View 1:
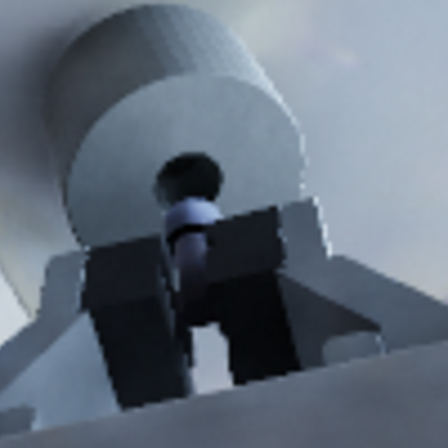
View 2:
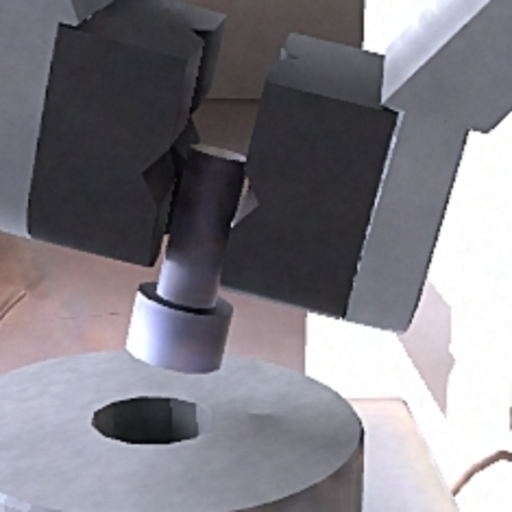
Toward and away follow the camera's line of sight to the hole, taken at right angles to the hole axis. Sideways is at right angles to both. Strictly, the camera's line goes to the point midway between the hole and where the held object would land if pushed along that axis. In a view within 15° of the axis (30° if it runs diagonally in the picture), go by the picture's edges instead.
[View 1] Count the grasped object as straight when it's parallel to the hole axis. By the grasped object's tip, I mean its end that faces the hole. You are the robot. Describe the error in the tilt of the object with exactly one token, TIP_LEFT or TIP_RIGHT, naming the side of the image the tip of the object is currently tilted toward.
TIP_RIGHT
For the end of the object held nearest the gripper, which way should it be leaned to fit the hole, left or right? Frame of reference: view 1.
right
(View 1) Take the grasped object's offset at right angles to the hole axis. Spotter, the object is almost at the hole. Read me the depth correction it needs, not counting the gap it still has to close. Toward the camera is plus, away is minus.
+2.7 mm
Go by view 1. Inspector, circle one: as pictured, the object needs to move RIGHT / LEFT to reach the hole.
Right
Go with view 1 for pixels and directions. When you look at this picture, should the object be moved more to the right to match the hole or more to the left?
right
